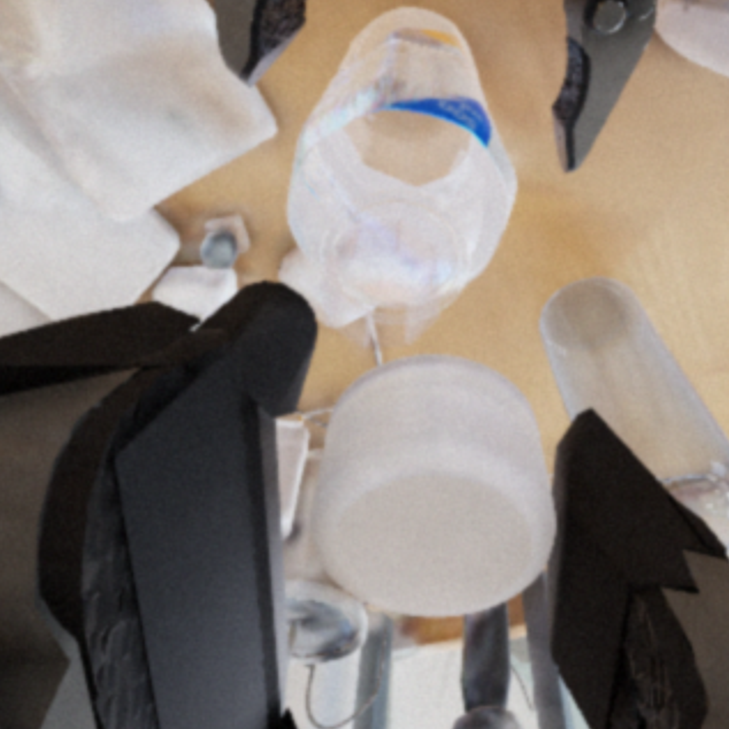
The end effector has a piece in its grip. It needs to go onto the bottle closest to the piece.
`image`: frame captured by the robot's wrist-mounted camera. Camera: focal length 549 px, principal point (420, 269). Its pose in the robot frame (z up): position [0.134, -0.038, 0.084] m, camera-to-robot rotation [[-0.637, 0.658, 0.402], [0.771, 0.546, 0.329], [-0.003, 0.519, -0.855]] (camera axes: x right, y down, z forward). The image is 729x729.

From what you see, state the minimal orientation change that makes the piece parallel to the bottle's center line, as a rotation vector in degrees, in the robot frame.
[-4, 3, 0]
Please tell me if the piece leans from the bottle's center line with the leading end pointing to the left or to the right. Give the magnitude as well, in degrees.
1 degree right
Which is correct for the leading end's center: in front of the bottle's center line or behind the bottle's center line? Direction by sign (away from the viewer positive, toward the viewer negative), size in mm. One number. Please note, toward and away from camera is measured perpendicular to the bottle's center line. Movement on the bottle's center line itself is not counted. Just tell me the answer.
-0.7
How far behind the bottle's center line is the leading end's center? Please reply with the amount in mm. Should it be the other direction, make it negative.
-0.7
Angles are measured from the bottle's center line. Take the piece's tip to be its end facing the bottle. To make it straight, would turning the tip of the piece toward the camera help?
Yes
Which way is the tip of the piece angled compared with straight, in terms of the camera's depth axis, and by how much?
Away from the camera, 5°
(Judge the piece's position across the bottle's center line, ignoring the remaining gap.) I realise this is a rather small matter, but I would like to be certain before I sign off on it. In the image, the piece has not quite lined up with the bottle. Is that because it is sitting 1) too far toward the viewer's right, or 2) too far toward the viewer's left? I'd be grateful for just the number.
1
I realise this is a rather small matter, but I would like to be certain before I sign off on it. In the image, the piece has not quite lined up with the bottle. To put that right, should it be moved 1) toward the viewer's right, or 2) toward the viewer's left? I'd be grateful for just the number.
2
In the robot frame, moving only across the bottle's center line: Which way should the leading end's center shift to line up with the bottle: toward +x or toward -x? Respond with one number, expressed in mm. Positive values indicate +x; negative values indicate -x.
6.3
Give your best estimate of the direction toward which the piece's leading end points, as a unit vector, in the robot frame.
[0.06, 0.07, -1.00]
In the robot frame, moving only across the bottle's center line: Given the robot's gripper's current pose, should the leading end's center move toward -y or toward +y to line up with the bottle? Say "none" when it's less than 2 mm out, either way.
-y
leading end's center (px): (432, 438)
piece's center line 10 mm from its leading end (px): (432, 495)
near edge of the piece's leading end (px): (439, 352)
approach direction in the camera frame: [0.00, -0.52, 0.85]
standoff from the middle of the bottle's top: 34.5 mm
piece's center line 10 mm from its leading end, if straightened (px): (433, 500)
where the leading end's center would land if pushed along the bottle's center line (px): (429, 301)
